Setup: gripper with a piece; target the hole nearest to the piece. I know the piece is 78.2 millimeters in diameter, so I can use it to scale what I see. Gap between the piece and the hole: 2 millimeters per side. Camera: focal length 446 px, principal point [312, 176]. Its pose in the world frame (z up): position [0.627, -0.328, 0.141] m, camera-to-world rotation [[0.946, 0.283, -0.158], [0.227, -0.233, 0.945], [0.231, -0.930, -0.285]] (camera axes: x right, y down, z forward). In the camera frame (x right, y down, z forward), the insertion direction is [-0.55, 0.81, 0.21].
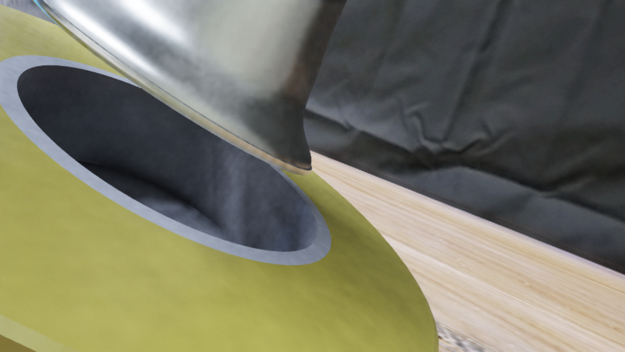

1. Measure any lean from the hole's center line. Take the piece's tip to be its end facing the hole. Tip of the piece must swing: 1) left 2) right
2
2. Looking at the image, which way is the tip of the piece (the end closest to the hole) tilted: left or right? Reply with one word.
left
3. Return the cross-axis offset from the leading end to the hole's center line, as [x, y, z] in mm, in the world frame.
[8.6, 0.7, -3.0]
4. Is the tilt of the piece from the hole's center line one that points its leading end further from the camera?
no
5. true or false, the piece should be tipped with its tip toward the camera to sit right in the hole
false
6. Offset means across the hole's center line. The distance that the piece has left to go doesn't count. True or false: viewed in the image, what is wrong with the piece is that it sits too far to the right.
False
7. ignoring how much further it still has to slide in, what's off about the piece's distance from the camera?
it's too far
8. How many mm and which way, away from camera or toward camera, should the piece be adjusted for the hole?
2.6 mm toward the camera.
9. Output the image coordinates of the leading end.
[186, 89]
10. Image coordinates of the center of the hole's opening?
[189, 151]
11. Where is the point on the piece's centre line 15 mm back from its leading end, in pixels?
[217, 40]
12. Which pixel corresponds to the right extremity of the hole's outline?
[316, 221]
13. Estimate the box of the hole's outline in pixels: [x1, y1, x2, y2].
[18, 65, 317, 251]
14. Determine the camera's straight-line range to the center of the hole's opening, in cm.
12.4 cm
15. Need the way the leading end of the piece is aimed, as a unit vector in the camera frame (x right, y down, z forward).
[-0.58, 0.81, 0.11]
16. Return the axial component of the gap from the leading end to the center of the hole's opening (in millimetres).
13.6
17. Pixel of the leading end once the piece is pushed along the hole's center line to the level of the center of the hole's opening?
[161, 132]
